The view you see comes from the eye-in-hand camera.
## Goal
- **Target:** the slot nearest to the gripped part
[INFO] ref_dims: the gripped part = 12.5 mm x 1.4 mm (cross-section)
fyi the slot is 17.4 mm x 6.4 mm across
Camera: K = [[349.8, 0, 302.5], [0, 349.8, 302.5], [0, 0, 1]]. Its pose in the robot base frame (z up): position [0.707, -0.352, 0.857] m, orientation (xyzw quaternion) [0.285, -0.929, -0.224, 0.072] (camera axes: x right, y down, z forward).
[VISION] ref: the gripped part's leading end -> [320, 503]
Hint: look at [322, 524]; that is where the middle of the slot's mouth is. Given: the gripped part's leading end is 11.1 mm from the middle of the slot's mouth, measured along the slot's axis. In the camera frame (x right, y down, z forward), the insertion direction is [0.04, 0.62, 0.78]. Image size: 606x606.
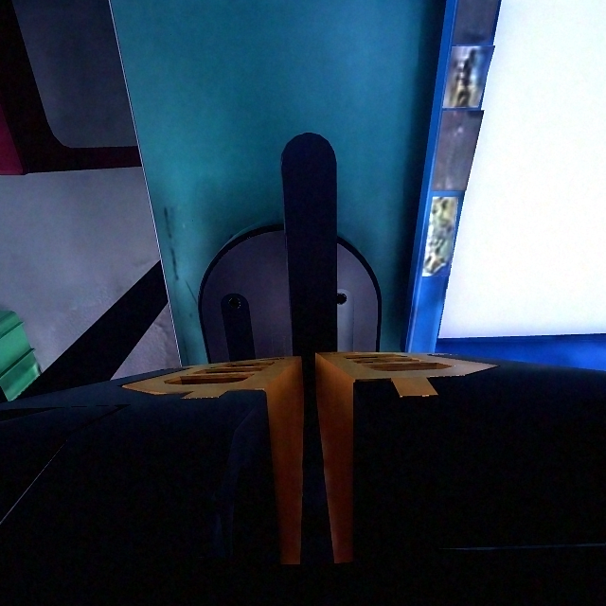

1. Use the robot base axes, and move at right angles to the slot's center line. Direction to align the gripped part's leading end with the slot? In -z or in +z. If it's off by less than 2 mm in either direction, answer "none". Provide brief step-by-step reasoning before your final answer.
Move right ≈ 0.4 mm, along [-0.81, -0.59, 0.02]
Move down in the image ≈ 4.9 mm, along [-0.23, 0.34, 0.91]
z: 0.4 × 0.02 + 4.9 × 0.91 = 4.5 mm
So: +z

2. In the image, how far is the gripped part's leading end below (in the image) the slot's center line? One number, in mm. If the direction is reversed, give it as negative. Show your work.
Leading end at [320, 503], slot at [322, 524]
Gap along the axis ≈ 11.1 mm
Pushed straight in, it lands at [320, 508]
Its miss has a component of 15.6 px up in the image
Scale that way ≈ 3.17 px/mm
Offset = 15.6 / 3.17 = 4.9 mm
So: -4.9

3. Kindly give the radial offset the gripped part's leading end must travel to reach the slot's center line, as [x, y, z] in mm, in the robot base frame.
[-1.5, 1.4, 4.5]

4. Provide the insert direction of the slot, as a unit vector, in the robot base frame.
[-0.55, 0.73, -0.41]

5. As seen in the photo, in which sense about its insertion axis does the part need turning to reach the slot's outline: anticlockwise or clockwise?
clockwise

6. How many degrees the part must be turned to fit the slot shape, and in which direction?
14° clockwise

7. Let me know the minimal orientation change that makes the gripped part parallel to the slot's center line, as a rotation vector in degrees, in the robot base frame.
[-22, -16, 0]

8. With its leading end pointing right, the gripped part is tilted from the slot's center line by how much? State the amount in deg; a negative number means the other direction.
1

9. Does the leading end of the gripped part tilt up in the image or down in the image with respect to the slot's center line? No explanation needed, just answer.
Down

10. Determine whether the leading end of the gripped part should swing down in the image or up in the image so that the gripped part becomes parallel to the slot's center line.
Up

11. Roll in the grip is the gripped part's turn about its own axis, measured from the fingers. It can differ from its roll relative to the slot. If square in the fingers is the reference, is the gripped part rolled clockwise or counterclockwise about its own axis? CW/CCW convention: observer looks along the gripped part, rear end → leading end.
Counterclockwise

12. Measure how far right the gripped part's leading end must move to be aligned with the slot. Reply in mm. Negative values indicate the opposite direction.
0.4
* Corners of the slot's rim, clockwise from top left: [298, 515], [345, 513], [347, 534], [298, 535]
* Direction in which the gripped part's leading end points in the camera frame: [0.04, 0.91, 0.41]
